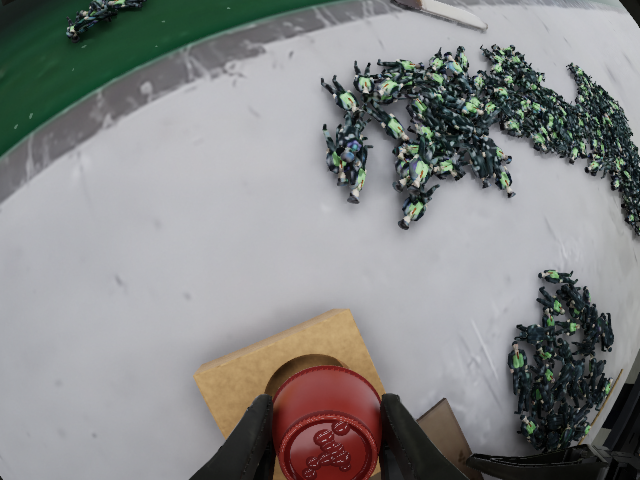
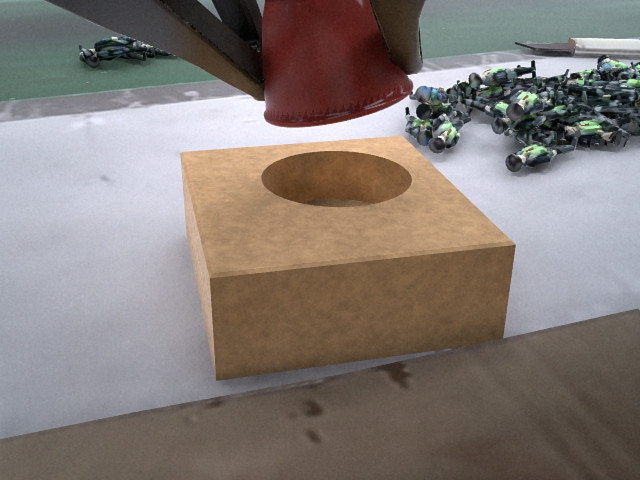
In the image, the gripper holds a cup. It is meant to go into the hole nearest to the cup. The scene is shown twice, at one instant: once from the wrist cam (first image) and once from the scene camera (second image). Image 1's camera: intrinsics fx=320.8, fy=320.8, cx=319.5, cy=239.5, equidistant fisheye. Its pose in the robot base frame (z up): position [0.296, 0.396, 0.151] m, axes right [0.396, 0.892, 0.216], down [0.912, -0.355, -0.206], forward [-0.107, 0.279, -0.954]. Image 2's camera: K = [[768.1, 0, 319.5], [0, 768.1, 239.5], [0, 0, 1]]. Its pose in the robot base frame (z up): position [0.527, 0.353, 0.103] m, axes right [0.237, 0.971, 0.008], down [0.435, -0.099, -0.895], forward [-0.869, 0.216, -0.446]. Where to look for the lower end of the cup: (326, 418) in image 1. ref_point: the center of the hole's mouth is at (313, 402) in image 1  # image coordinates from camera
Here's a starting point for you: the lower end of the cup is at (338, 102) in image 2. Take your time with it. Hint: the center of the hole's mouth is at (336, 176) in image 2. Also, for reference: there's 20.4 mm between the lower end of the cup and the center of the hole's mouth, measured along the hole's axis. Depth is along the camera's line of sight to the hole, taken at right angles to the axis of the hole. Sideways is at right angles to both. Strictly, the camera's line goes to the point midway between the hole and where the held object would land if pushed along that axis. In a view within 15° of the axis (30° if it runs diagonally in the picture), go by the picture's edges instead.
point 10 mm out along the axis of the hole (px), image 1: (319, 409)
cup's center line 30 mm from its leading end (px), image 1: (328, 455)
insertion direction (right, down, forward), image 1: [-0.22, 0.21, 0.95]
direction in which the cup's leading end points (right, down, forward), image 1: [0.01, 0.22, 0.98]
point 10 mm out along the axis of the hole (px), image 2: (337, 141)
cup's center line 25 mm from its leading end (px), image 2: (317, 3)
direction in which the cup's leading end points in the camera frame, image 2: [0.21, 0.89, 0.39]
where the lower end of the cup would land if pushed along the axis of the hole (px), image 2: (337, 176)
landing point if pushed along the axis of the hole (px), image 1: (314, 402)
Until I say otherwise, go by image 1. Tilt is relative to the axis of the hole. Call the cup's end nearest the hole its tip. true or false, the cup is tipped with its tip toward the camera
false
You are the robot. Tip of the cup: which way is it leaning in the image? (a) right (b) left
a
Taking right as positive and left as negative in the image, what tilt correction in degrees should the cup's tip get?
-10.6°
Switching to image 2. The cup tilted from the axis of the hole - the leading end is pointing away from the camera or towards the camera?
towards
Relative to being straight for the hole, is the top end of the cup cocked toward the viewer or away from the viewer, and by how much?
Away from the viewer, 2.3°
